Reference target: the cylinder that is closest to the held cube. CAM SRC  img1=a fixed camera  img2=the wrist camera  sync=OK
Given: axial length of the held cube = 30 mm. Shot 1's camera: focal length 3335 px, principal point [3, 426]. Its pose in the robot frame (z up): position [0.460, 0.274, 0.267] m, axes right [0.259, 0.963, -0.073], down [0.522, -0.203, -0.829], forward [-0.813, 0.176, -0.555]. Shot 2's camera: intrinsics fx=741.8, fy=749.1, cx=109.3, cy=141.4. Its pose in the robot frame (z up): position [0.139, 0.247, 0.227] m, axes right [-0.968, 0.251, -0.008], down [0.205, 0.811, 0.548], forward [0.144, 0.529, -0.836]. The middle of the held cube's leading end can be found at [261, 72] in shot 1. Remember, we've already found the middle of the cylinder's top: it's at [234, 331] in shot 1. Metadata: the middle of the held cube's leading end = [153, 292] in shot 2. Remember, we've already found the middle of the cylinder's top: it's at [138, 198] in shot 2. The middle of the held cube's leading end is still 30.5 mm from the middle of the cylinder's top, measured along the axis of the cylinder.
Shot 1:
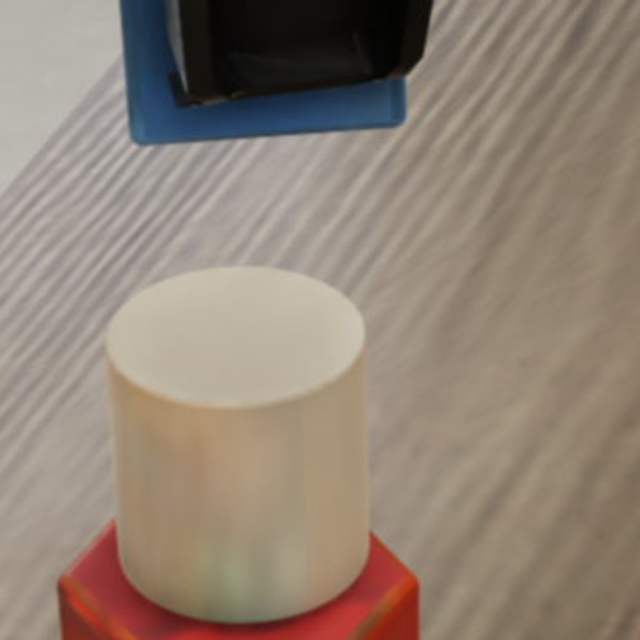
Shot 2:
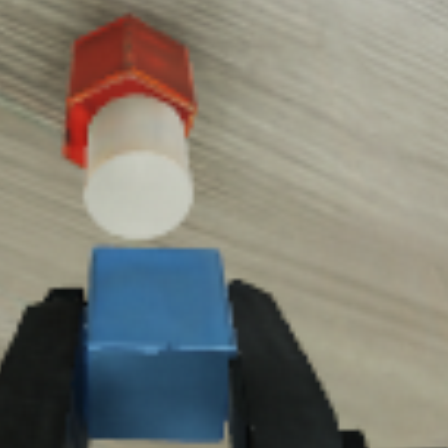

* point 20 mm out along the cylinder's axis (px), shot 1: [228, 173]
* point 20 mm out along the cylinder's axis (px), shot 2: [140, 248]
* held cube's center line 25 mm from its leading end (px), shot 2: [156, 379]
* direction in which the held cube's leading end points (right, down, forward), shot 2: [0.02, -0.54, 0.84]
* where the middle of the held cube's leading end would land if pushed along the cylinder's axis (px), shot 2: [148, 210]
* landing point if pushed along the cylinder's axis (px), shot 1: [270, 316]

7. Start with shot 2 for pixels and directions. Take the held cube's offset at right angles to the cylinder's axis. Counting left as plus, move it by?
2 mm

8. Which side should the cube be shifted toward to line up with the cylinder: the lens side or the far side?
the lens side

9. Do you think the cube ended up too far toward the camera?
No

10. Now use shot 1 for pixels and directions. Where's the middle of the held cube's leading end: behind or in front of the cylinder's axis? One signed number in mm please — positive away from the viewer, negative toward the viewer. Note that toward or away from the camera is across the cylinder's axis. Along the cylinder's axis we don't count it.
3

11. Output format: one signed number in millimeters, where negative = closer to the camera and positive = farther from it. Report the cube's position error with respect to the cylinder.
3
